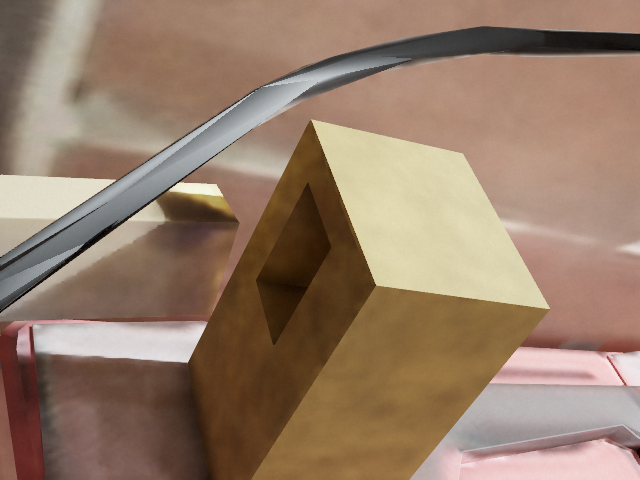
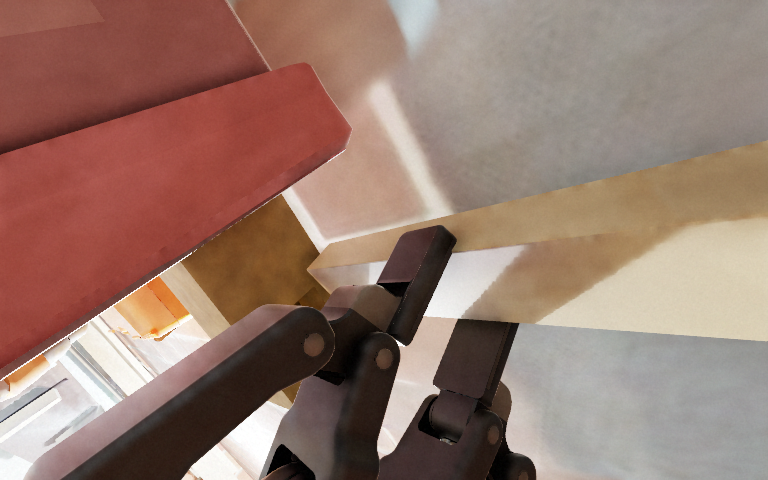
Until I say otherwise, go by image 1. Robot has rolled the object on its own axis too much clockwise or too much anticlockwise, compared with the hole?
anticlockwise
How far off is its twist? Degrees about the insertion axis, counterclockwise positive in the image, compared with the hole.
+9.5
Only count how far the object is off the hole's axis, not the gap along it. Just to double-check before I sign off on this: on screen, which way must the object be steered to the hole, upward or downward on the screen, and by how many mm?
Downward, 1.0 mm
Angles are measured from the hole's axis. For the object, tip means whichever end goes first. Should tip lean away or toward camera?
toward
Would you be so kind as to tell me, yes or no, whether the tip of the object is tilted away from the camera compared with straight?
Yes
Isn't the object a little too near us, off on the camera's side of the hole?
No
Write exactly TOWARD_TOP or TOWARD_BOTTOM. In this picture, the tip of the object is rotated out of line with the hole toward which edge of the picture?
TOWARD_TOP
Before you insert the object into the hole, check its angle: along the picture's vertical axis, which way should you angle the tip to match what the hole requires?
Down
